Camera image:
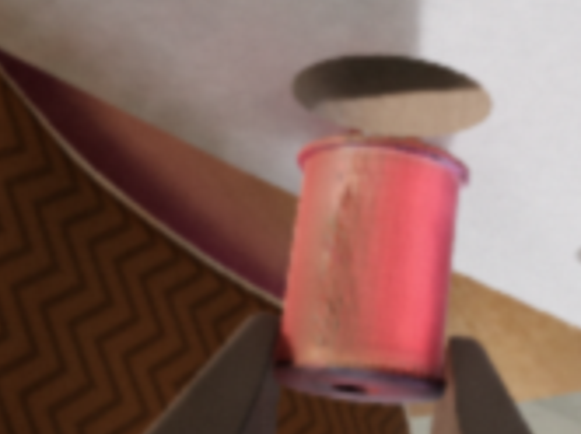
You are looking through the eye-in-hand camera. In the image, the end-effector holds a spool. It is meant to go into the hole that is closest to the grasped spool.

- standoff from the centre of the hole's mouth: 3.9 mm

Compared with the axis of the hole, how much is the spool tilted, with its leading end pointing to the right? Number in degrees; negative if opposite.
1
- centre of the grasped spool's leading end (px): [384, 162]
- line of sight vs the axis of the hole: 66°
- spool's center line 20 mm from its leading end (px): [361, 350]
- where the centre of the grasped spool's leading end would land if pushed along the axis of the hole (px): [388, 128]

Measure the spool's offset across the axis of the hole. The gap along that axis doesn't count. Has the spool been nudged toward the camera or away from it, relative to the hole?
Away from it

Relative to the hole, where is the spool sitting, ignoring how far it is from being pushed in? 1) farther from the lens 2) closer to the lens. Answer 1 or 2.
1
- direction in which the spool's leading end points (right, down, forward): [0.12, -0.90, 0.42]
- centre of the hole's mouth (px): [391, 99]
